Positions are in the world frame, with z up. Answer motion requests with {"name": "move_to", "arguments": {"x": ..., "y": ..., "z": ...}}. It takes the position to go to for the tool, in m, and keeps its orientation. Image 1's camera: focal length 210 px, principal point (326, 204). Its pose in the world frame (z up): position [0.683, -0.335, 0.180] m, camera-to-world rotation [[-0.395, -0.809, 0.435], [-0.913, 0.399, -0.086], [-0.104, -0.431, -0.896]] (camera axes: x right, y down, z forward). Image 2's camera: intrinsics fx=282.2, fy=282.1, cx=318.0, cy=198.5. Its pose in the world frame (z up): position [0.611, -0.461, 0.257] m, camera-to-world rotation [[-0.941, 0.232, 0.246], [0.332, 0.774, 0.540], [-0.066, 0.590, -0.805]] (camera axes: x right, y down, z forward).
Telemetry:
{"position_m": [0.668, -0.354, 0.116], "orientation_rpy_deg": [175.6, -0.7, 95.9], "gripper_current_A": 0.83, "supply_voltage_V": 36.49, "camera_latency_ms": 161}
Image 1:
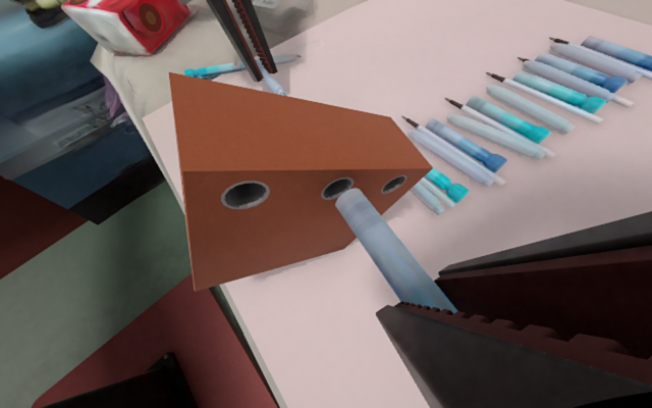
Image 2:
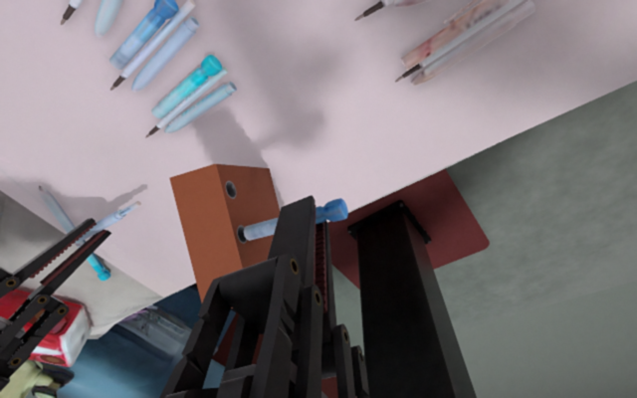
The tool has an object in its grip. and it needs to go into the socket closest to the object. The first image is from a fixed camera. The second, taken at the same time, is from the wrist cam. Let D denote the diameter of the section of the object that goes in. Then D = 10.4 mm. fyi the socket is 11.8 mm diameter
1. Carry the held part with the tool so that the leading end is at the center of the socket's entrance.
{"name": "move_to", "arguments": {"x": 0.674, "y": -0.353, "z": 0.114}}
